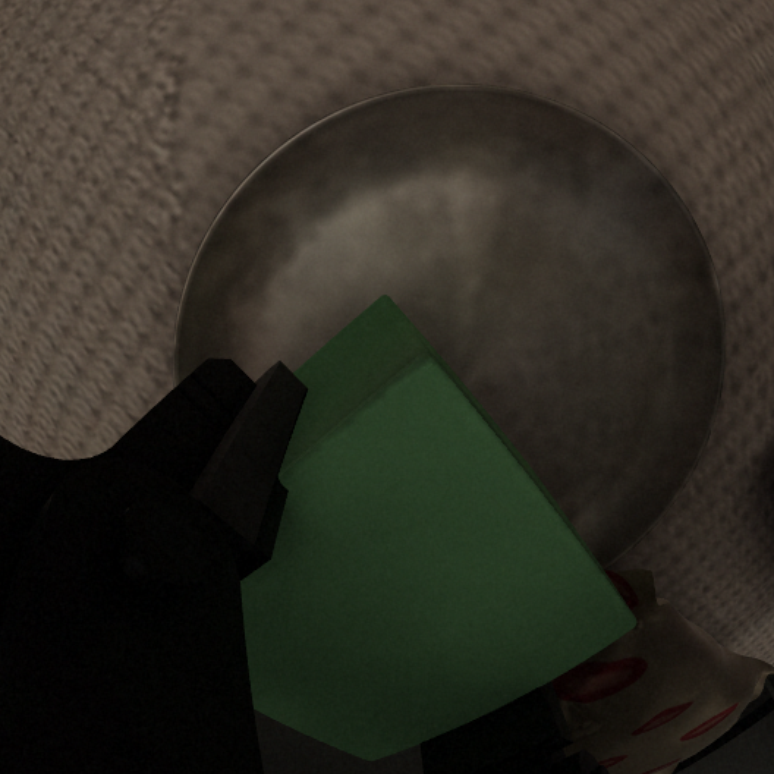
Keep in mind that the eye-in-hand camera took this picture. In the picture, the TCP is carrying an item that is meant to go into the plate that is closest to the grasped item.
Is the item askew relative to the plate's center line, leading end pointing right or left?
left
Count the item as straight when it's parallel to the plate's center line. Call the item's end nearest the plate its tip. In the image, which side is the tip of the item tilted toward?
Left
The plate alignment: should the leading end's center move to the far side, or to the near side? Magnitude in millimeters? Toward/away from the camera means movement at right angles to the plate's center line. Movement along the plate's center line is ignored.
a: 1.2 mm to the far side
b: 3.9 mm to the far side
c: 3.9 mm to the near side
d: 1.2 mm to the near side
c
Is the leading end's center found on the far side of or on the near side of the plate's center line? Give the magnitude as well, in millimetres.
3.9 mm to the far side
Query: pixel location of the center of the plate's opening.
(476, 409)
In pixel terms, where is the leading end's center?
(373, 459)
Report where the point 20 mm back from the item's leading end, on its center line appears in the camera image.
(377, 514)
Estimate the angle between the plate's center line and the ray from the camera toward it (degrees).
25
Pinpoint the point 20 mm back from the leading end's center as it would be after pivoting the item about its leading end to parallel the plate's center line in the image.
(370, 515)
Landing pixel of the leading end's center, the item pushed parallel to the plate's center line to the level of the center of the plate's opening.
(374, 443)
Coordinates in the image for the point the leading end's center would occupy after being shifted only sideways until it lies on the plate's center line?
(482, 423)
